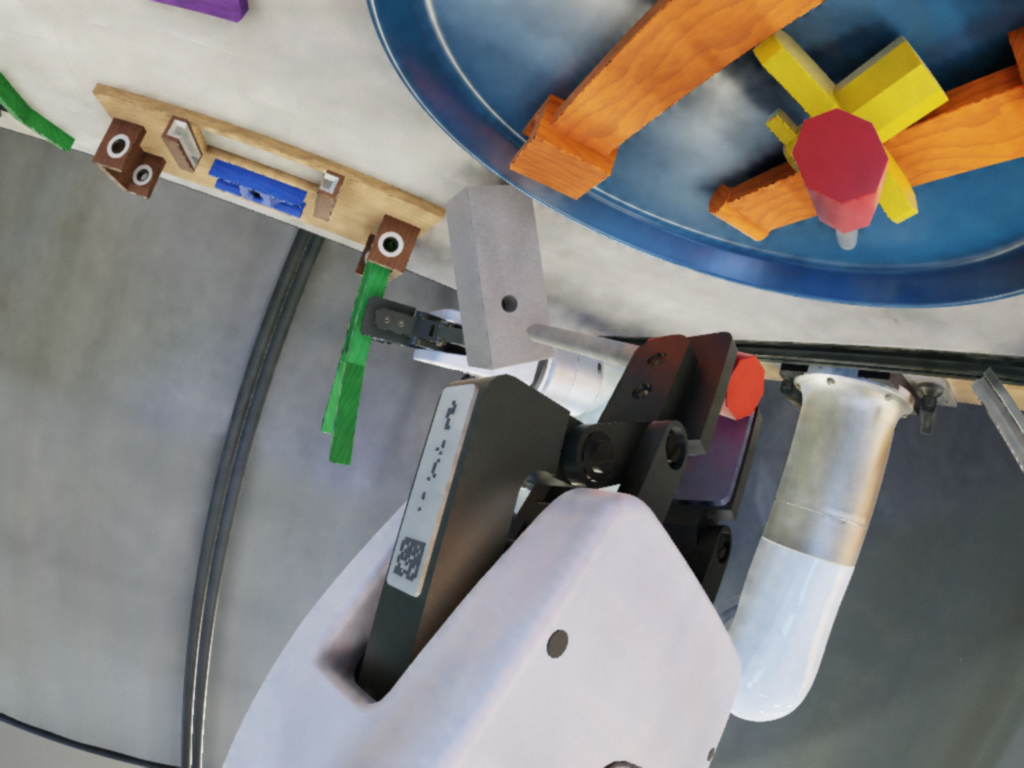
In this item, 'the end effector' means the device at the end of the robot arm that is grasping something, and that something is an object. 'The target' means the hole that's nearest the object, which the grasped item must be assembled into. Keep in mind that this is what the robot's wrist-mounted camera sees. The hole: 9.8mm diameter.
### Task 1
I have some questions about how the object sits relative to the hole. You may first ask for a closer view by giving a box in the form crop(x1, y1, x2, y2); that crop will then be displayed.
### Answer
crop(460, 270, 570, 380)
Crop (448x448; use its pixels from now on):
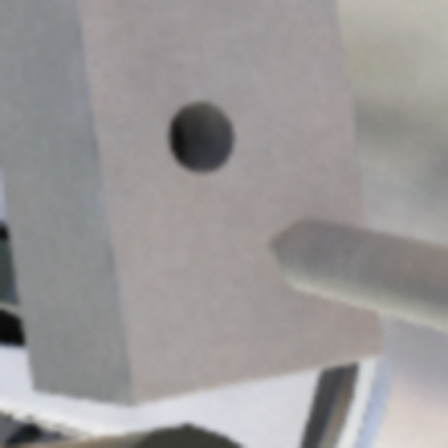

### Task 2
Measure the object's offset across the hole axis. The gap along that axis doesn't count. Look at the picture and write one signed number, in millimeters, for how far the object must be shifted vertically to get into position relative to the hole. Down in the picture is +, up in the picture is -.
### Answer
-15.0 mm

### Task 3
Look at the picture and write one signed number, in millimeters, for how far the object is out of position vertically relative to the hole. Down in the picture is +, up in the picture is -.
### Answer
+15.0 mm

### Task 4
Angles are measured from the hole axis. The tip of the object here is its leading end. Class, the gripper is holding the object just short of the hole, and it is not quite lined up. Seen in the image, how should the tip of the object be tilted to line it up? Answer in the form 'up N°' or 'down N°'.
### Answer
down 7°
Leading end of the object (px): (280, 246)
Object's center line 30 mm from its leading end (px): (401, 276)
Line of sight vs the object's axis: 28 degrees
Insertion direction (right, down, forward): [-0.43, -0.09, 0.90]
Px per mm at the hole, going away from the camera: 6.7
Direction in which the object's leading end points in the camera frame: [-0.43, -0.21, 0.88]
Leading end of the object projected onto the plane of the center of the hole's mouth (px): (205, 248)
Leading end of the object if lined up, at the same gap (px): (276, 127)
